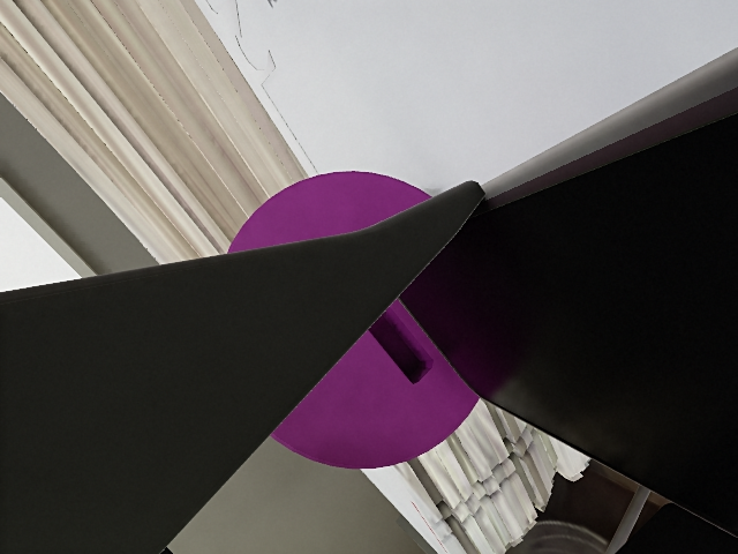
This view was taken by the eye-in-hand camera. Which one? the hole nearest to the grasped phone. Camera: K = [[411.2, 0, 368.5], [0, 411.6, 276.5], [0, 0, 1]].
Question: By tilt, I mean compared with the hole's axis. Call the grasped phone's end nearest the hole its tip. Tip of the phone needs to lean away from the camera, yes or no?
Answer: No
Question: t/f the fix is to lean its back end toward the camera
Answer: false
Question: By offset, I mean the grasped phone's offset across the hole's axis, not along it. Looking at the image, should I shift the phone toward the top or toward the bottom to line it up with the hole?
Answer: Shift it toward the top of the image.
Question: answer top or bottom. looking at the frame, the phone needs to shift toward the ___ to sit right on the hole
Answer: top
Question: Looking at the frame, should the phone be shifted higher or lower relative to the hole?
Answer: Higher
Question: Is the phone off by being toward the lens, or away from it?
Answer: Away from the lens, 11.4 mm.
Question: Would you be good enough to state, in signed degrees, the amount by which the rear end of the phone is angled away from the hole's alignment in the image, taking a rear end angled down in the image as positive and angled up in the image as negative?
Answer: +7°
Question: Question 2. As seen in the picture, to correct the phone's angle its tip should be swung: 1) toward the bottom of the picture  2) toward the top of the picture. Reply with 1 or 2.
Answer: 1
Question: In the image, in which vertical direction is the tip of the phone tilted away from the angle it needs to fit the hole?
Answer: Up
